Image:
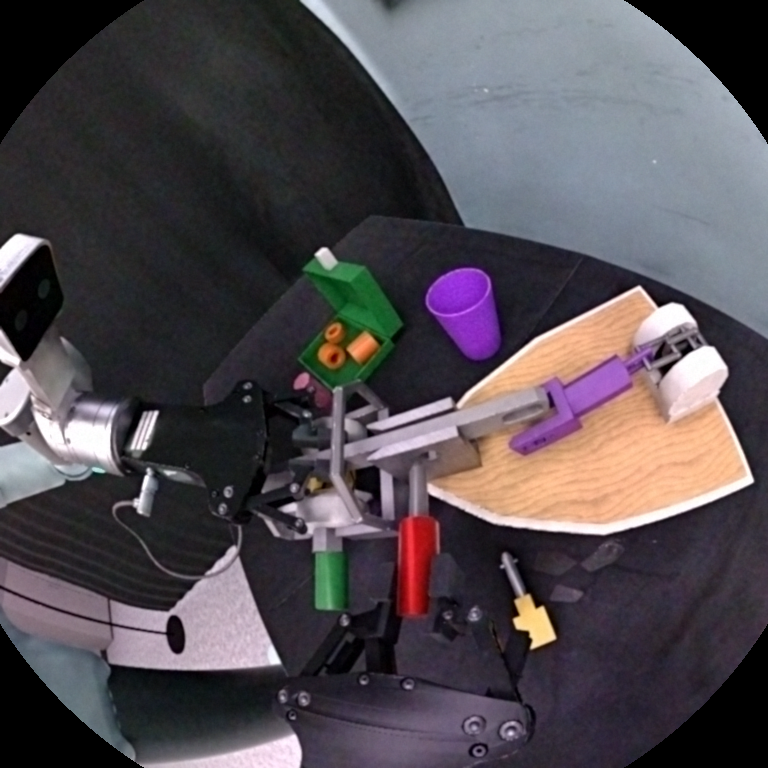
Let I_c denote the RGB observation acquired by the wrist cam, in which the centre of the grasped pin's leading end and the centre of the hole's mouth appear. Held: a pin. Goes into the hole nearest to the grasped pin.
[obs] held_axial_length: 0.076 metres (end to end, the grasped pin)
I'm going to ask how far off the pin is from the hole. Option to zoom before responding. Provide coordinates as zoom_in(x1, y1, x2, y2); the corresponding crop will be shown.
zoom_in(370, 430, 470, 530)
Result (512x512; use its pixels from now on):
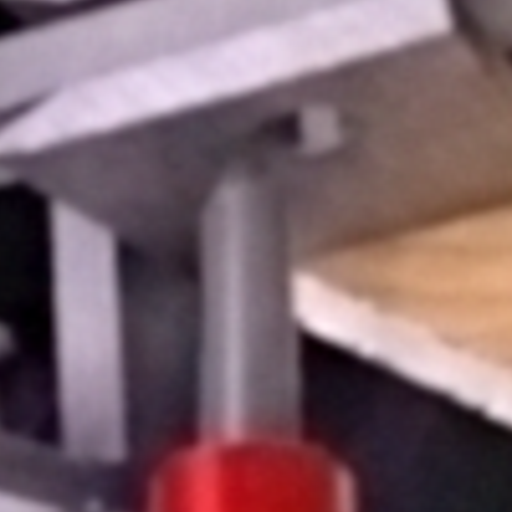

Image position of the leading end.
(247, 167)

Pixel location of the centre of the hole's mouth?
(306, 130)

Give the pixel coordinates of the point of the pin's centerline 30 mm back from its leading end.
(250, 442)

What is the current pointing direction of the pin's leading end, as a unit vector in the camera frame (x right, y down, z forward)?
[0.05, -0.67, 0.74]

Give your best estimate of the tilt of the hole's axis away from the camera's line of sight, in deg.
67°

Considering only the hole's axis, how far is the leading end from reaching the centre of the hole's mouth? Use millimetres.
4 mm

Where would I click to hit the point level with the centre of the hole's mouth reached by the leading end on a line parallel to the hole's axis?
(243, 130)

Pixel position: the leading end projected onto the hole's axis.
(311, 168)

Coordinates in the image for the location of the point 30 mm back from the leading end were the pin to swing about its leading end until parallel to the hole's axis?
(275, 460)

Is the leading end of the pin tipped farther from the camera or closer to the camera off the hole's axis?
Farther

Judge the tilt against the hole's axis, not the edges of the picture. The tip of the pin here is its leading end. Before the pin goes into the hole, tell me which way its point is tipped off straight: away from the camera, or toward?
Away

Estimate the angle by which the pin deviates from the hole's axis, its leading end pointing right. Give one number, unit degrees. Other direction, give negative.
4
